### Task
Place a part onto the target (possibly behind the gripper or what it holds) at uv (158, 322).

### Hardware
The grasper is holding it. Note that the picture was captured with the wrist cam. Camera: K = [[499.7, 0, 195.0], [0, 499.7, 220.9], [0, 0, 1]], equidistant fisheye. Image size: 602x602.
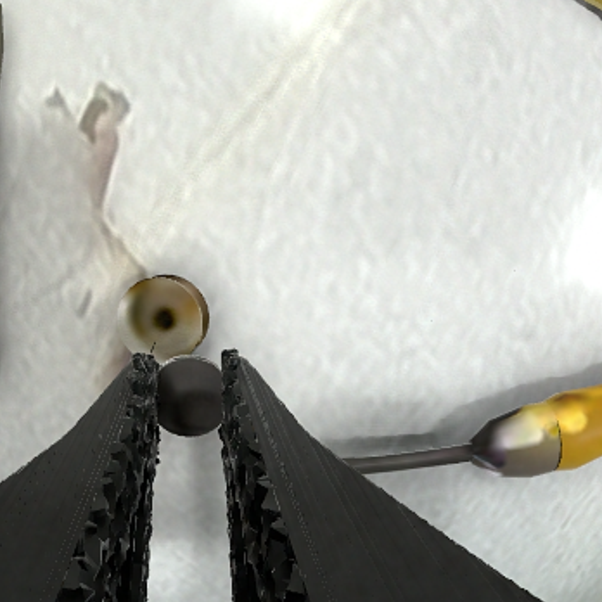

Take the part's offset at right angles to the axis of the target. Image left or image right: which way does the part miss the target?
Image right
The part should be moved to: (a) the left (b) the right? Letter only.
a
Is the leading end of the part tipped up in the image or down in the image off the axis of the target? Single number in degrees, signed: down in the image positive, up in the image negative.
5.0
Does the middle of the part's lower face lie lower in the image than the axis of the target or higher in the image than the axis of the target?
Lower
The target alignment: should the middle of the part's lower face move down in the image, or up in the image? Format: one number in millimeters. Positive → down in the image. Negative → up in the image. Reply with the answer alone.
-10
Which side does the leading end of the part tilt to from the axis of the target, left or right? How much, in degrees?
14.4° left
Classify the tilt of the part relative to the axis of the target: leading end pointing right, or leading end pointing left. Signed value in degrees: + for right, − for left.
-14.4
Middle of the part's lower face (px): (189, 393)
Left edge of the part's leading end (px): (149, 392)
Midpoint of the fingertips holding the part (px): (189, 378)
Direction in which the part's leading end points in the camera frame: [0.00, 0.09, 1.00]
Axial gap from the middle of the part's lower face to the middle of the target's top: 25 mm
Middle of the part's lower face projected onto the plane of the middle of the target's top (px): (214, 362)
